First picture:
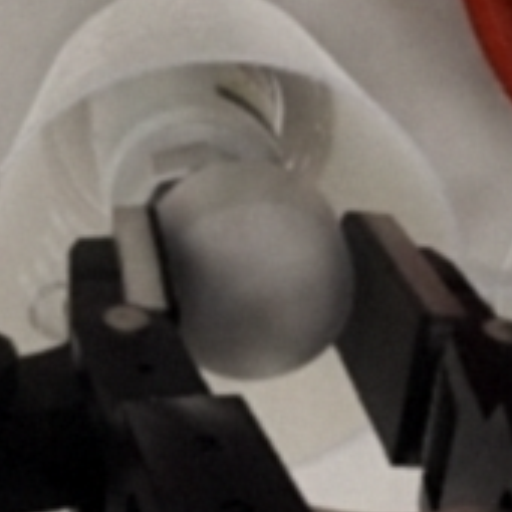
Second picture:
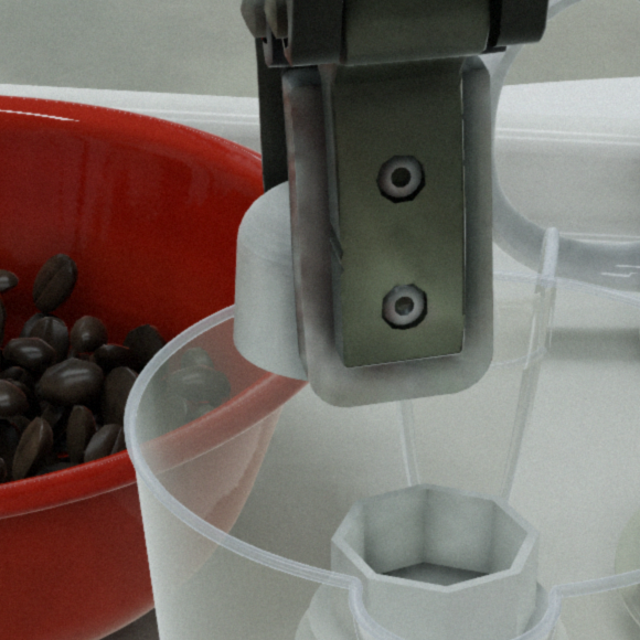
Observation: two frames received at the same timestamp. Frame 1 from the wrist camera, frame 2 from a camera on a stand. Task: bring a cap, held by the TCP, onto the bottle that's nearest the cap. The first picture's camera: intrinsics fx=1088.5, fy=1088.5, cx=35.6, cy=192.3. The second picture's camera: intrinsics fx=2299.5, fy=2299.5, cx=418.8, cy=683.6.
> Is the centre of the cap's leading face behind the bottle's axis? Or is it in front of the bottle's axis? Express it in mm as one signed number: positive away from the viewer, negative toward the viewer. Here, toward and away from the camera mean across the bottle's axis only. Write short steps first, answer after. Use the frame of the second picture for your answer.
The second picture: leading end at (366, 327), bottle at (435, 536)
The first picture: leading end at (240, 258), bottle at (198, 228)
Let g be the gap along the axis, d the offset away from the second picture's camera, and s the offset to the right in the second picture
s ≈ -9.1 mm
In the second picture it looks 24.8 mm out along the axis: 0.85 g + 0.52 d + 0.01 s = 24.8
In the first picture it looks 5.8 mm across the axis (right is positive): 0.93 d - 0.36 s = 5.8
Solving: g = 27.6 mm, d = 2.7 mm
Final answer: 2.7
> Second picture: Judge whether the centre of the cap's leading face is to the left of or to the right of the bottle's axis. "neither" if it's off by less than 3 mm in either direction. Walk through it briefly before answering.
Leading end at (366, 327), bottle at (435, 536)
Gap along the axis ≈ 27.5 mm
Pushed straight on, it lands at (364, 523)
Its miss has a component of 71.8 px to the left
Scale that way ≈ 7.88 px/mm
Offset = 71.8 / 7.88 = 9.1 mm
Final answer: left
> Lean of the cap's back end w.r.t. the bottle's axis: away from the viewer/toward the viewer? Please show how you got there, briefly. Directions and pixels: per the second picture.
If it were straight, the cap would be seen about 64° from end-on
It's seen about 67° from end-on
Its back end leans 67 - 64 = 3° away from the viewer, so its leading end points toward the viewer
Final answer: away
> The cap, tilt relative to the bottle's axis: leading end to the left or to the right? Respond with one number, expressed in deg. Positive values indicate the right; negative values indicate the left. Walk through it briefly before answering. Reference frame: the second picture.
Leading end at (366, 327)
10 mm back along its center line: (361, 248)
If it were straight, that would be at (367, 250)
The difference has a component of 6.1 px to the left
At about 8.48 px/mm, that's 6.1 / 8.48 = 0.7 mm
Its back end leans asin(0.7 / 10) = 4° that way, so its leading end points to the right
Final answer: 4
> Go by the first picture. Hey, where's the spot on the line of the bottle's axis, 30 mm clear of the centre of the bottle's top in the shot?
(209, 311)
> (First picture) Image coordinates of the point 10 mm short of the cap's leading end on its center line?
(251, 285)
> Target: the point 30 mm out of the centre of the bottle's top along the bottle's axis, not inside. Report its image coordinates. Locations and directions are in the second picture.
(443, 320)
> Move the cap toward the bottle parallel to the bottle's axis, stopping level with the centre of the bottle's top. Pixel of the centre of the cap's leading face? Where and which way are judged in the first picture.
(225, 187)
